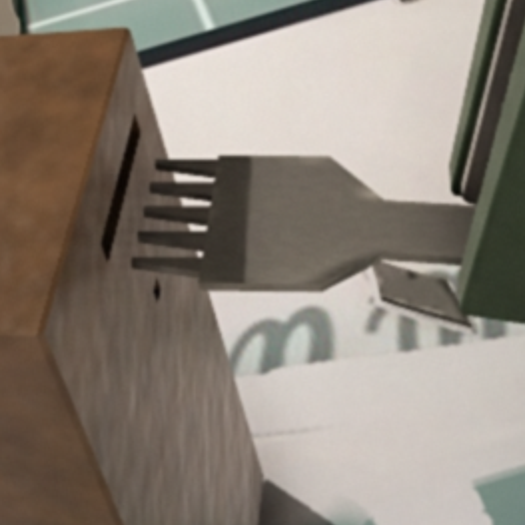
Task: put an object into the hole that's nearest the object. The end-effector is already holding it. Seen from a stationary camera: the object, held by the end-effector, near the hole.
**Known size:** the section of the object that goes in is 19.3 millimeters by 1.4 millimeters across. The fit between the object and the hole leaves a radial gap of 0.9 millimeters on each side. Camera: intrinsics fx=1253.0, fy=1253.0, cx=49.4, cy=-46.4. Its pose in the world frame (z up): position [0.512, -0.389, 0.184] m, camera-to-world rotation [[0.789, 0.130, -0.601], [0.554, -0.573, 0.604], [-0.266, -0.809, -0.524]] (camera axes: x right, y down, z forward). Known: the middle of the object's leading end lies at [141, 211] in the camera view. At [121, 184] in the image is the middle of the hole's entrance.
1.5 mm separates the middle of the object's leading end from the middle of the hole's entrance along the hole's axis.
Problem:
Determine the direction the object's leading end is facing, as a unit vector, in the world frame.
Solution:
[-0.91, -0.38, 0.14]

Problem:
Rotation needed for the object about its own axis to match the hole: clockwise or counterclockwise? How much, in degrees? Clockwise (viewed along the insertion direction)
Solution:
3° clockwise

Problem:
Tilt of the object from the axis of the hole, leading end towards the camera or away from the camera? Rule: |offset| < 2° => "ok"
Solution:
Towards

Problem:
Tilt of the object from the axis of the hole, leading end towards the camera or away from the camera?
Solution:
Towards

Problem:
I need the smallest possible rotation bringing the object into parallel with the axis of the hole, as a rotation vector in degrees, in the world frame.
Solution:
[3, -7, -1]

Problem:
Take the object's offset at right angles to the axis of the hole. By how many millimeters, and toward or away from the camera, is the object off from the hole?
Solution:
2 mm away from the camera.

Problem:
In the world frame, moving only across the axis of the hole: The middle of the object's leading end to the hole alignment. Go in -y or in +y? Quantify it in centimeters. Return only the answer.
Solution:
0.1 cm +y

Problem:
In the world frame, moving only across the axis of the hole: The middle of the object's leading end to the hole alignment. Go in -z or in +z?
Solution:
+z

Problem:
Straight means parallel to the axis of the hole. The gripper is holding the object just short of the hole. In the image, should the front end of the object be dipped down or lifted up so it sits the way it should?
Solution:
down

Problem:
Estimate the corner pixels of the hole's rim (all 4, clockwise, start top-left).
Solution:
[134, 112], [140, 131], [107, 264], [100, 244]

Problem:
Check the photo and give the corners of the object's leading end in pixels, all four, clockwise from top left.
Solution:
[150, 158], [151, 165], [131, 269], [130, 262]

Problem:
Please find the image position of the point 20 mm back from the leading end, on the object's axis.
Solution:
[315, 222]

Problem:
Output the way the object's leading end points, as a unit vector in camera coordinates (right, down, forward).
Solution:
[-0.97, -0.01, 0.25]

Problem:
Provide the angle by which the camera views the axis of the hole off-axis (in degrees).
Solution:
73

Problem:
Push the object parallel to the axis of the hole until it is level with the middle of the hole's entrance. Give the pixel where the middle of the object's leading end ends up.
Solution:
[129, 212]

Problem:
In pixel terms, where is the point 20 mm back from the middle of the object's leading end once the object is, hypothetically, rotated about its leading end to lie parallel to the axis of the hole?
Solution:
[313, 208]
